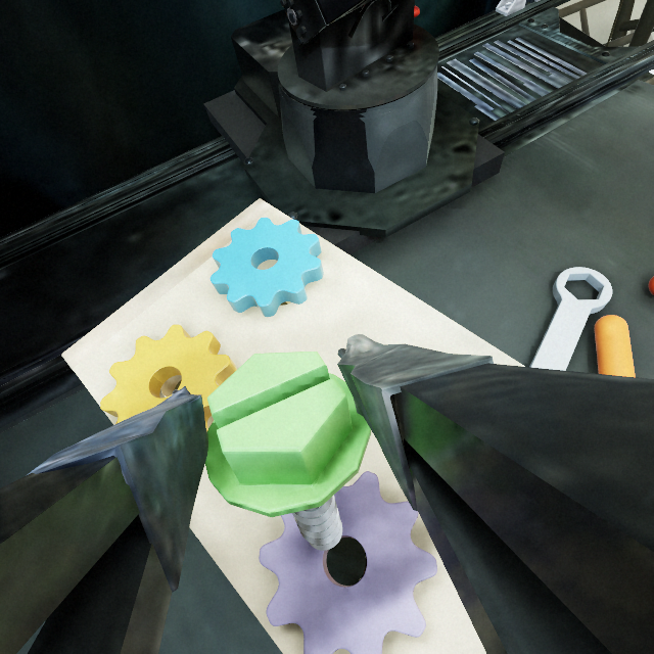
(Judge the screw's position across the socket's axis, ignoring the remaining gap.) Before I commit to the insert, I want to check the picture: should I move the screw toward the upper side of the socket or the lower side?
Move it toward the lower side in the picture.

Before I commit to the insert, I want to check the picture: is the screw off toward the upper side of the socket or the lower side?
It's off toward the upper side in the picture.

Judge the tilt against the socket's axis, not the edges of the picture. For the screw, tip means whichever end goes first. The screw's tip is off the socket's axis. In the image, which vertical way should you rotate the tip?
Up

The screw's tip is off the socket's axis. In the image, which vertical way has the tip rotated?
Down

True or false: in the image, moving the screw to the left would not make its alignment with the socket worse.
False
